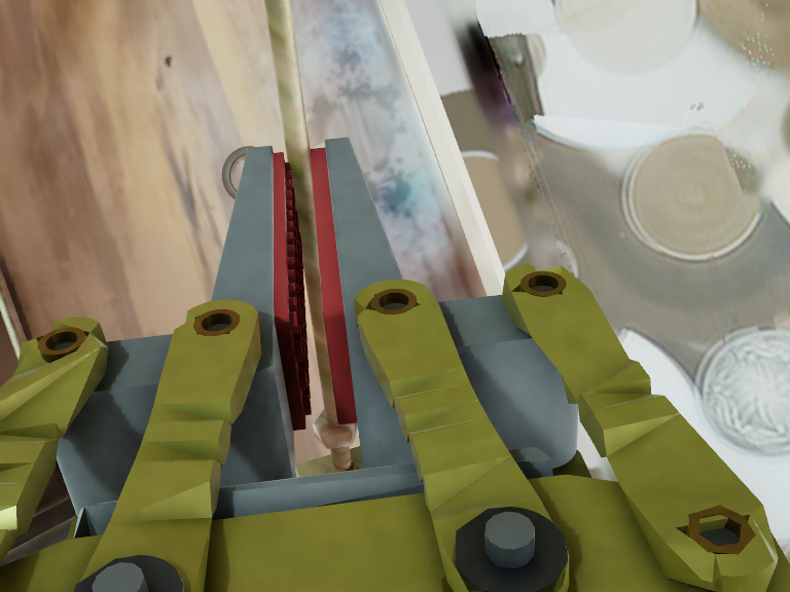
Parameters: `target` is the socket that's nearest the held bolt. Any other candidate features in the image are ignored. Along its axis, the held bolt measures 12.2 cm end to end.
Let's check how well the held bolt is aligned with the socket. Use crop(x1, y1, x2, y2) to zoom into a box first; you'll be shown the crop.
crop(220, 320, 420, 520)
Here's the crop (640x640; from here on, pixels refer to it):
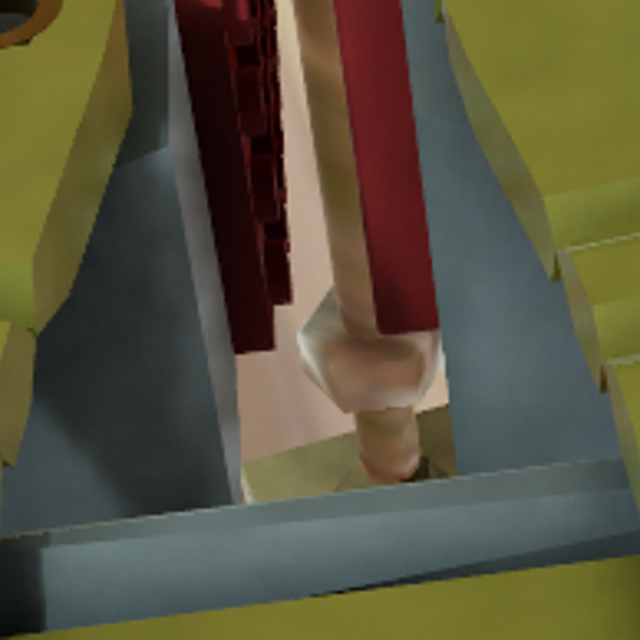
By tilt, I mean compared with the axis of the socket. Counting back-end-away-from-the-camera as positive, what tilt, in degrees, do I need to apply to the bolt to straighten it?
6 degrees
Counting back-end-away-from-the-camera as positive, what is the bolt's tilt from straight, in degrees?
-6 degrees
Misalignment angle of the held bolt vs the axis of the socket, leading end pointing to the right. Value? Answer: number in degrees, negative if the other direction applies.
-1
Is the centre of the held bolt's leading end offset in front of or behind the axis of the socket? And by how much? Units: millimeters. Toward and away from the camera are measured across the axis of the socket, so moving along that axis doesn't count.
behind, 3 mm
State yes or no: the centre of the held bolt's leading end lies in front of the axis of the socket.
no
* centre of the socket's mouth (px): (393, 506)
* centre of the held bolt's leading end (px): (391, 461)
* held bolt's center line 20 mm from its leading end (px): (363, 267)
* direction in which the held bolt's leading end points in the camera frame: [0.06, 0.80, 0.60]
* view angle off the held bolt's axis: 44 degrees
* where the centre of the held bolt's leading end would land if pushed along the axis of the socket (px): (393, 475)
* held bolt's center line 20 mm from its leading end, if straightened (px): (356, 249)
